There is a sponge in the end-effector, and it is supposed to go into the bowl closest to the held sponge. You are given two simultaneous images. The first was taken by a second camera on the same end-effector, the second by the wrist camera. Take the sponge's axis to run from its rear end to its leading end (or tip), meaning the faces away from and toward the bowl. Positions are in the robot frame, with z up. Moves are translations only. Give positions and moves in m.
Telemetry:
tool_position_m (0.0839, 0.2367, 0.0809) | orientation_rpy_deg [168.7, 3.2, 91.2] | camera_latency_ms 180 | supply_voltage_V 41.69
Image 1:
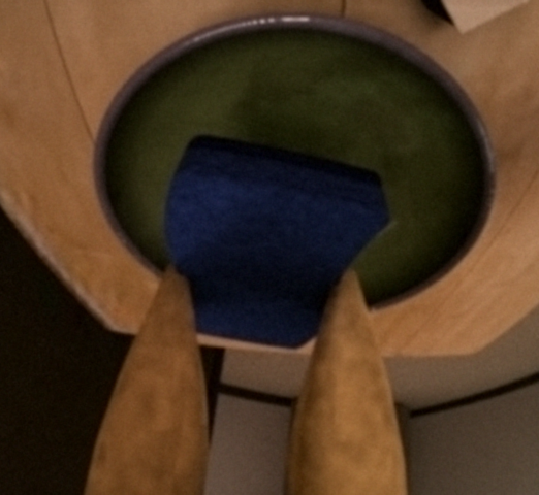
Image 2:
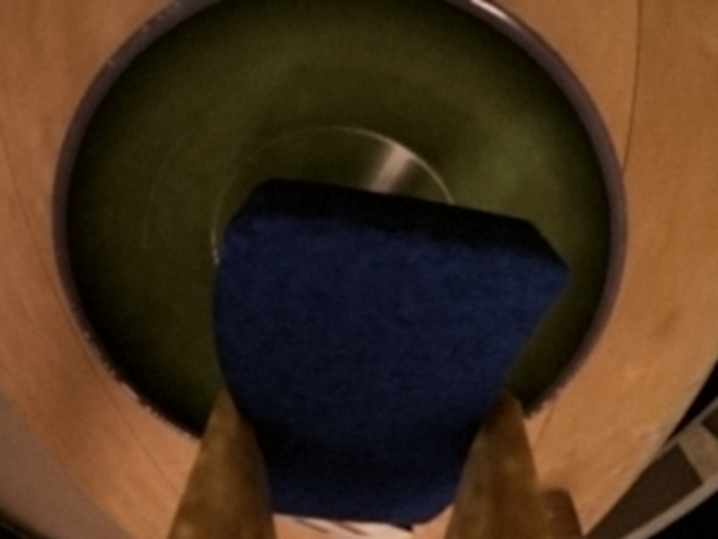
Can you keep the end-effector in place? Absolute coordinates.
(0.0839, 0.2367, 0.0809)
